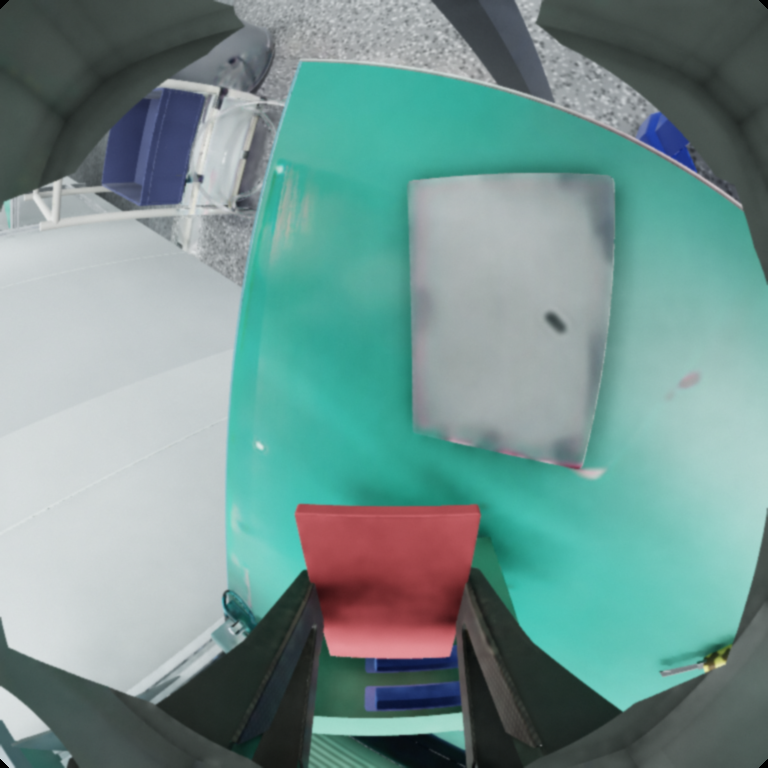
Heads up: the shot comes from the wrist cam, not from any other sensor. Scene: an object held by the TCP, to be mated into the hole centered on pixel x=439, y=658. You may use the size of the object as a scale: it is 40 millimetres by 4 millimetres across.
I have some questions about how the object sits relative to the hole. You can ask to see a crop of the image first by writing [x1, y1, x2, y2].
[270, 380, 610, 720]
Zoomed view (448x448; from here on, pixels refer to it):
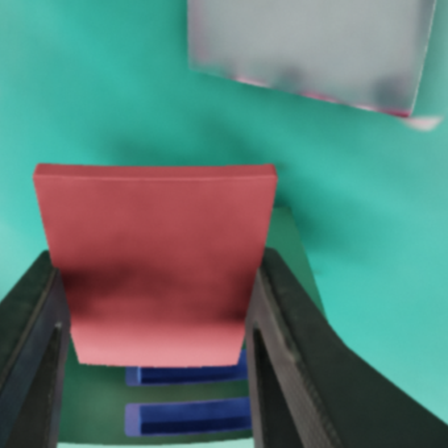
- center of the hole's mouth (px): [223, 366]
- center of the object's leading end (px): [158, 361]
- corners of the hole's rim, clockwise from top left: [138, 357], [301, 343], [307, 368], [138, 384]
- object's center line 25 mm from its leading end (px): [157, 313]
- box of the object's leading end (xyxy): [78, 351, 237, 365]
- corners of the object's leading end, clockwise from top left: [80, 351], [236, 352], [237, 365], [78, 364]
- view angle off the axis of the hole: 26°
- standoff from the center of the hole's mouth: 0.0052 m
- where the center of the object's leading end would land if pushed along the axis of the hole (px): [158, 369]
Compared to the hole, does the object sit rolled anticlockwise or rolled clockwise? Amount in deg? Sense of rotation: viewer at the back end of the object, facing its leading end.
3° clockwise
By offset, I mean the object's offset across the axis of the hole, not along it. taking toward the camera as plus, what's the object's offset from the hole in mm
+2.1 mm
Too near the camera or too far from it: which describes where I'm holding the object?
Too near the camera.
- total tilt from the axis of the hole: 0°
